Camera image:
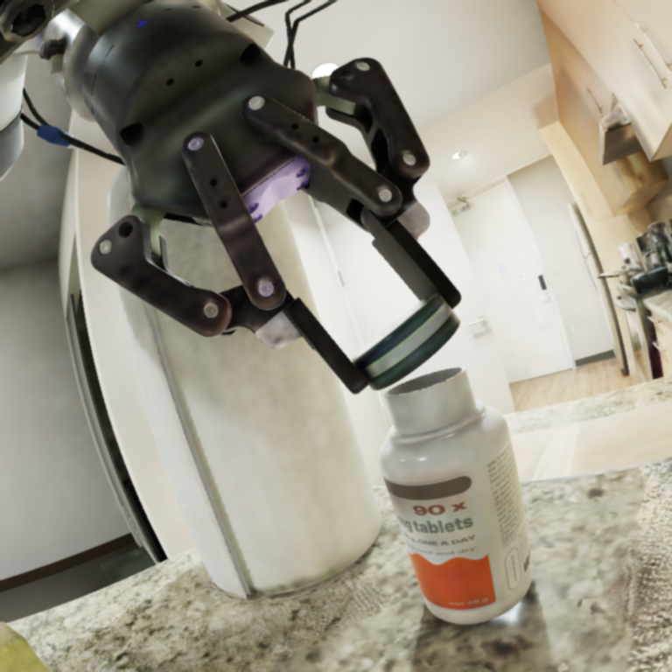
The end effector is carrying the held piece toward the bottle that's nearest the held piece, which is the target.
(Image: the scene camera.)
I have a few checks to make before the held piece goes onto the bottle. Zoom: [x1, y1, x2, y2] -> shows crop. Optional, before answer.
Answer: [320, 290, 490, 460]
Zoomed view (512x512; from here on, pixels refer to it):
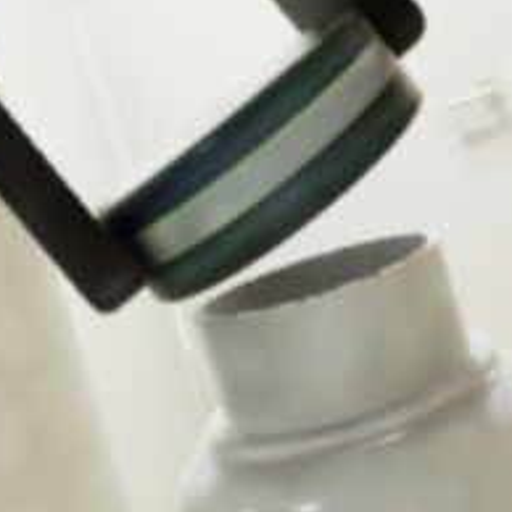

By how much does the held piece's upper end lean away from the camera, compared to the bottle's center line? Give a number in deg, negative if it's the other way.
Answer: -6

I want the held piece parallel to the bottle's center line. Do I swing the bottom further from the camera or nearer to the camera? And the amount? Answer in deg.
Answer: 6° nearer

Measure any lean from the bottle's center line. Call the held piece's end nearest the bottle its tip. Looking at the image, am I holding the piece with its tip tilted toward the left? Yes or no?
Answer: No
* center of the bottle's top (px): (314, 273)
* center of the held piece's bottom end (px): (290, 196)
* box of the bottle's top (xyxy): [191, 230, 439, 320]
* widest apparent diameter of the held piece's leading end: 337 px
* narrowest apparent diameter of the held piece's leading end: 59 px
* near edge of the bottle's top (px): (321, 295)
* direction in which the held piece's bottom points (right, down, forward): [0.63, 0.78, -0.02]
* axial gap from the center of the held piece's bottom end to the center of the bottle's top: 10.1 mm
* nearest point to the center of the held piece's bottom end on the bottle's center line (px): (289, 195)
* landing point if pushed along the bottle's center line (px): (315, 275)
